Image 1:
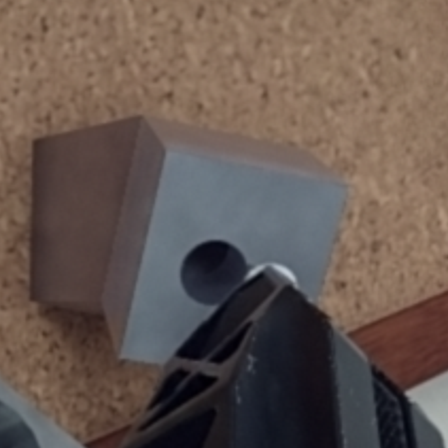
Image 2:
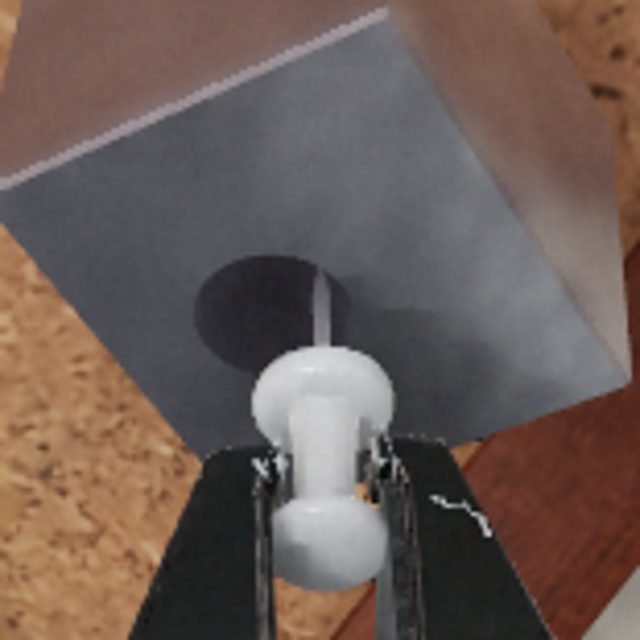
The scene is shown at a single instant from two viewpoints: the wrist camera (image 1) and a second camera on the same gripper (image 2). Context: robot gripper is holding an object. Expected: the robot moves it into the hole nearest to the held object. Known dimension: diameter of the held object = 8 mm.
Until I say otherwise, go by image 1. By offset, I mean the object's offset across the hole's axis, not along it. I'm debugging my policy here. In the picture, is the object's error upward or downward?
Upward

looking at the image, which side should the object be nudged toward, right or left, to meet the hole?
left

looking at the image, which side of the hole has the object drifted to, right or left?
right
